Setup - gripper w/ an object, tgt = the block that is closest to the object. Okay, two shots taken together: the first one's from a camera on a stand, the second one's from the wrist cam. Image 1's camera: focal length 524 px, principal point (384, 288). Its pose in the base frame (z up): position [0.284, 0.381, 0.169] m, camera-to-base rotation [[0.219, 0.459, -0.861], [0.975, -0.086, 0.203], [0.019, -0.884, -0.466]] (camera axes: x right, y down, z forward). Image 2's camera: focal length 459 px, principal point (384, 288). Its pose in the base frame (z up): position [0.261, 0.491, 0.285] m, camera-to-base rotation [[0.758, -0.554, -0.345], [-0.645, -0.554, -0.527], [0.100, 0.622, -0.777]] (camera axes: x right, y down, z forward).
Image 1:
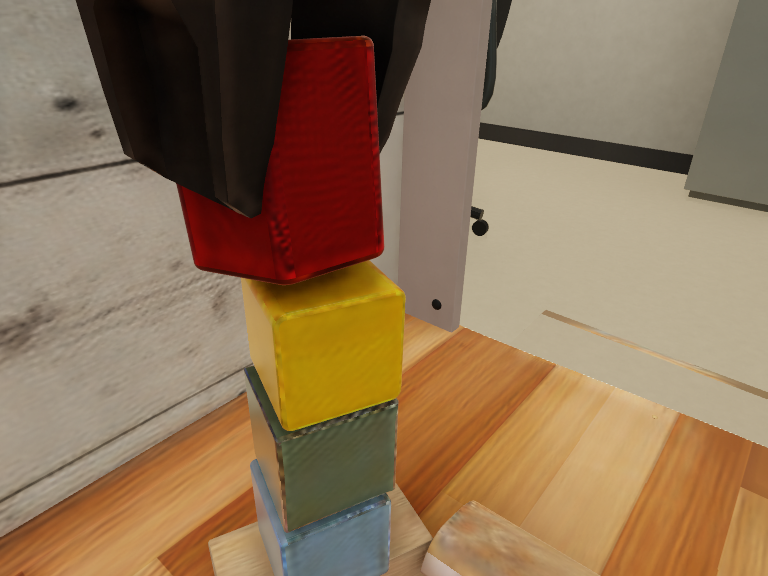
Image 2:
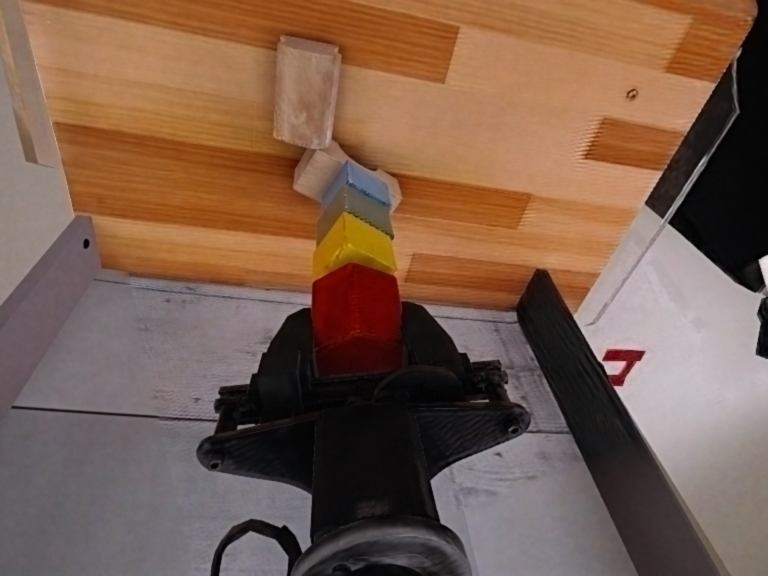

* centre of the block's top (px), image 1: (318, 272)
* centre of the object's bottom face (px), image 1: (295, 246)
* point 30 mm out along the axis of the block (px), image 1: (312, 132)
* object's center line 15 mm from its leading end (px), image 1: (286, 179)
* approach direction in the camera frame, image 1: [-0.02, 0.88, 0.47]
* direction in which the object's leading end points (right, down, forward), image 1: [0.05, 0.90, 0.43]
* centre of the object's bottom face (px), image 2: (355, 296)
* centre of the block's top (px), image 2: (354, 279)
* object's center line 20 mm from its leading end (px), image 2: (358, 328)
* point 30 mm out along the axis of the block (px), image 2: (358, 324)
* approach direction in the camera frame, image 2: [-0.10, -0.62, 0.78]
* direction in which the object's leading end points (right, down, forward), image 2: [-0.10, -0.68, 0.72]
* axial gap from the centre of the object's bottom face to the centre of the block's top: 4.9 mm
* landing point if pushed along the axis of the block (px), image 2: (355, 289)
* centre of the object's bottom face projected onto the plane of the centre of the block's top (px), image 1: (296, 266)
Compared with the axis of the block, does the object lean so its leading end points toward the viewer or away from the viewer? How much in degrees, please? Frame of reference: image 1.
toward, 3°
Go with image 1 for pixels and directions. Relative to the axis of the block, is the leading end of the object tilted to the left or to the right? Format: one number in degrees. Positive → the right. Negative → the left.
4
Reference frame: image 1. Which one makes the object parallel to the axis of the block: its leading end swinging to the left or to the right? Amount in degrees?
left, 4°
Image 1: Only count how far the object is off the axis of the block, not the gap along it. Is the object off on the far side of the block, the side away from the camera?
Yes
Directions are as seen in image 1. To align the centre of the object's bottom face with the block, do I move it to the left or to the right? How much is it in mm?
right, 4.8 mm
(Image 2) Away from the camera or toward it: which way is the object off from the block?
away
